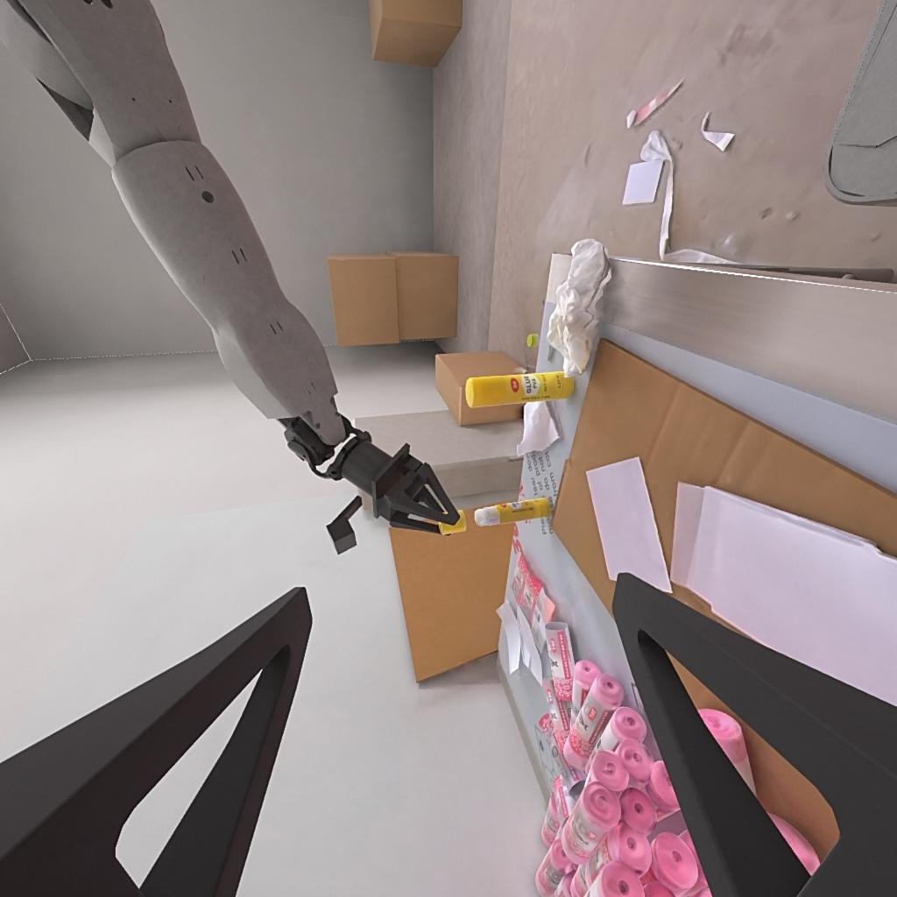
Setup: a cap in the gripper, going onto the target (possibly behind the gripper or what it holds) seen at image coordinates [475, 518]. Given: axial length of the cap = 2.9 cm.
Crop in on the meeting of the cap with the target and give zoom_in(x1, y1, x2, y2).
zoom_in(410, 480, 510, 580)
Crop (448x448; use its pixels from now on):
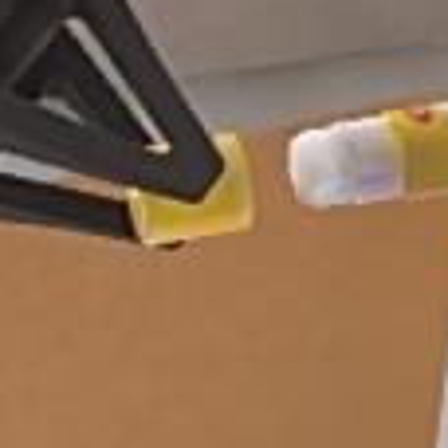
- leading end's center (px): [238, 180]
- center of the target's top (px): [294, 172]
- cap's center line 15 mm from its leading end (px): [186, 189]
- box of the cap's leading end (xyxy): [225, 133, 252, 227]
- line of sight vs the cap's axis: 76 degrees
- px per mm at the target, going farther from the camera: 1.0
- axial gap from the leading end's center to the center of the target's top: 16.8 mm
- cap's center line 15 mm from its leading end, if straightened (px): [186, 189]
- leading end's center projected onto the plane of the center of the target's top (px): [296, 171]
